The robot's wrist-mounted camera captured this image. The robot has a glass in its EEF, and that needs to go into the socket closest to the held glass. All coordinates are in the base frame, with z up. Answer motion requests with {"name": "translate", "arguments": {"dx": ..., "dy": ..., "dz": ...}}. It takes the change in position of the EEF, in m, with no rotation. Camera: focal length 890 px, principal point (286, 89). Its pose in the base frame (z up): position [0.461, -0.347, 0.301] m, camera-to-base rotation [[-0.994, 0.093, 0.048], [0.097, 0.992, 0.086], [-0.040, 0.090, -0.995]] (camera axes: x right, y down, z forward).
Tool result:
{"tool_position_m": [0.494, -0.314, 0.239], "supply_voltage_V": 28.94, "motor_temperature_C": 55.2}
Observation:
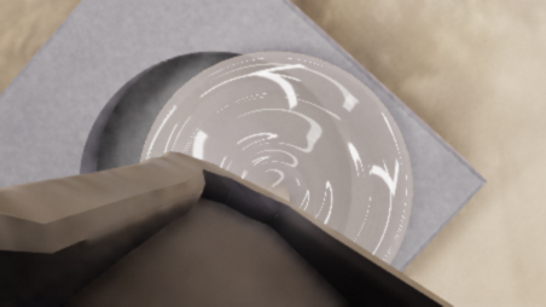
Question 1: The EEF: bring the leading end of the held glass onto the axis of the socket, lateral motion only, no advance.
{"name": "translate", "arguments": {"dx": 0.016, "dy": -0.001, "dz": 0.000}}
